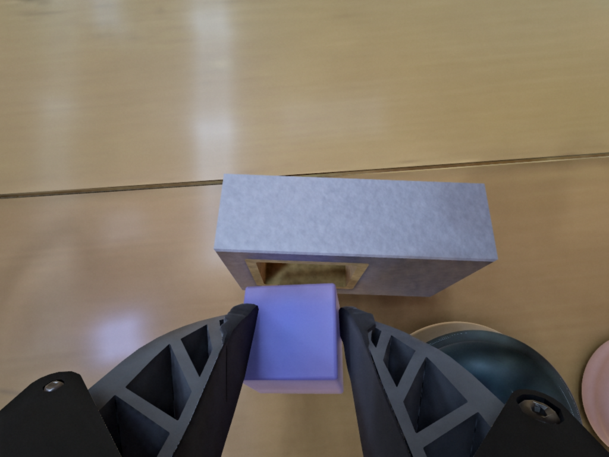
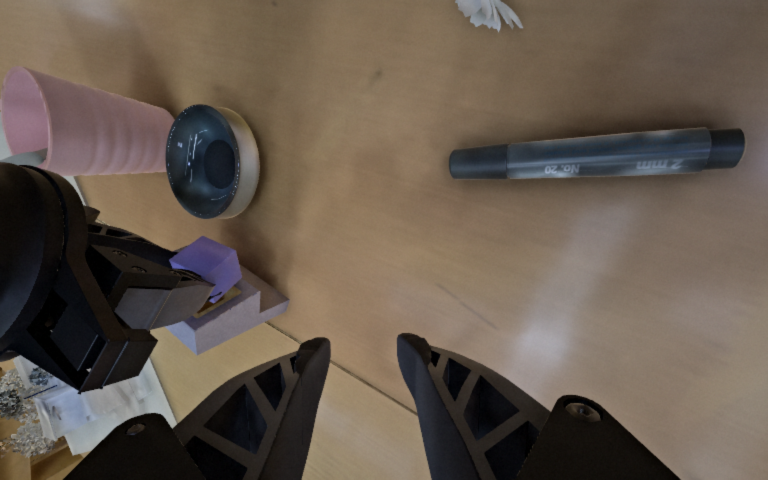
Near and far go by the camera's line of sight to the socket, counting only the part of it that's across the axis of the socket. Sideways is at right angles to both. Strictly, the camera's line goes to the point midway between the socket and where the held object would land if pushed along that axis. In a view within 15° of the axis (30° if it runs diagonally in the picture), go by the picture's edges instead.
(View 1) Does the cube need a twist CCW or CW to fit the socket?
It needs a 10° twist CW.
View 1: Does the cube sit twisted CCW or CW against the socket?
It sits twisted 10° CCW.
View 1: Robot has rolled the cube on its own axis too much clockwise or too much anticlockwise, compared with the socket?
anticlockwise
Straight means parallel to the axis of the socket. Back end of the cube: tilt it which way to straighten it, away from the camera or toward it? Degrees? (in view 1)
Away from the camera, 11°
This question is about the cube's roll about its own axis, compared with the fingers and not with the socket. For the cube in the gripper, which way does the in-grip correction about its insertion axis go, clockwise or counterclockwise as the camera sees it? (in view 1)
clockwise
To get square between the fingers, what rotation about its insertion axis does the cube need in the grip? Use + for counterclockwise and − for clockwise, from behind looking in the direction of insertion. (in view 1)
-10°
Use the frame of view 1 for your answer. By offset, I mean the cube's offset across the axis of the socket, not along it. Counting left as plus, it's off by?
3 mm
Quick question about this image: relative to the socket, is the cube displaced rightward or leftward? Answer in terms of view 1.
It's displaced leftward.
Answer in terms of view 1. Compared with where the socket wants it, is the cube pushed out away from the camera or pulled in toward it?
Pushed out
